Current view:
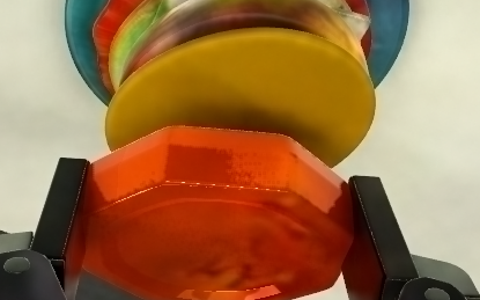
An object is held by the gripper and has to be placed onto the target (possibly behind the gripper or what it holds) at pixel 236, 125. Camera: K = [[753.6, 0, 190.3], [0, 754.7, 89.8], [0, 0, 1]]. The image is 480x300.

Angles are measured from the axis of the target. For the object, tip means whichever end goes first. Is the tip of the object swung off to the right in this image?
Yes.

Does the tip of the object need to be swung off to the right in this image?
No.

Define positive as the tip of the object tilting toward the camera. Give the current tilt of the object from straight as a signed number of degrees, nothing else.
8

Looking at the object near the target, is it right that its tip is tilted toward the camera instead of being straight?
Yes

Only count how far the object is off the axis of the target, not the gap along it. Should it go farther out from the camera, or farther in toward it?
Farther in toward the camera, 4 mm.

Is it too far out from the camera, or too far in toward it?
Too far out from the camera, 4 mm.
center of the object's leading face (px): [214, 199]
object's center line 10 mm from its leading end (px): [213, 237]
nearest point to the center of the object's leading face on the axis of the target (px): [239, 189]
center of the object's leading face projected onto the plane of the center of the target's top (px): [214, 136]
